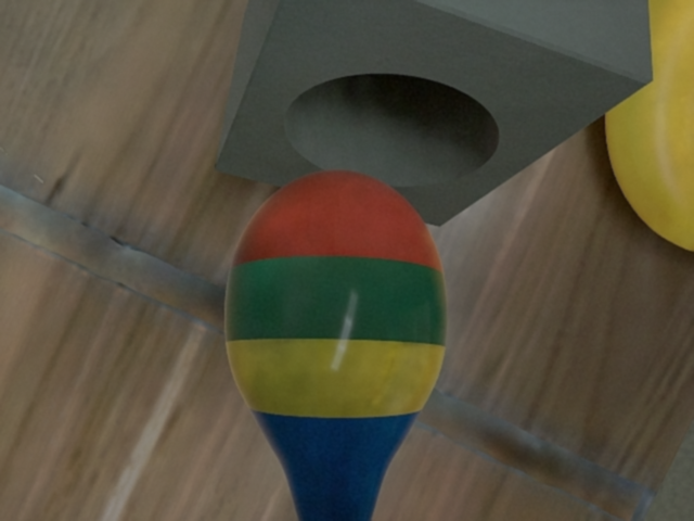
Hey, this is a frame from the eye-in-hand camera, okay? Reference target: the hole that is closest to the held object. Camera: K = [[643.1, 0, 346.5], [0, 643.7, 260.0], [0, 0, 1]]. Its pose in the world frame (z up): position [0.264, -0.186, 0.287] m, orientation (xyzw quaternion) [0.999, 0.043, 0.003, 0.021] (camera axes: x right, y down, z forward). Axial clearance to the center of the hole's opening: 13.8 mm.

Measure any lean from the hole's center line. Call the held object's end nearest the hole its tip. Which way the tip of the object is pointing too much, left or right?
It points too much to the left.
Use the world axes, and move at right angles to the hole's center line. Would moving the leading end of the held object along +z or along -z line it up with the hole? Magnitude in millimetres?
2.4 mm -z
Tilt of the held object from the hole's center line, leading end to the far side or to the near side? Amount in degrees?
10 deg to the near side
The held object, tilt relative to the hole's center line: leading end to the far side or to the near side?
near side
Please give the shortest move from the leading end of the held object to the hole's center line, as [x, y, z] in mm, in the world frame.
[13.2, -1.3, -2.4]
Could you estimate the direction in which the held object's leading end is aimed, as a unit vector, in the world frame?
[-0.08, 0.98, -0.19]
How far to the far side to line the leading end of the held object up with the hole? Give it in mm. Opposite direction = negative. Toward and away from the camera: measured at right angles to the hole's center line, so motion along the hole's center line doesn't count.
2.8
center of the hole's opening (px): [389, 138]
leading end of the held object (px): [337, 173]
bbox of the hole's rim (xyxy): [284, 73, 499, 186]
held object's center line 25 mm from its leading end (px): [336, 266]
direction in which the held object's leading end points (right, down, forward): [0.00, -0.99, 0.15]
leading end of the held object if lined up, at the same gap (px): [385, 183]
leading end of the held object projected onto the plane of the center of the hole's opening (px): [342, 128]
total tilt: 12 deg
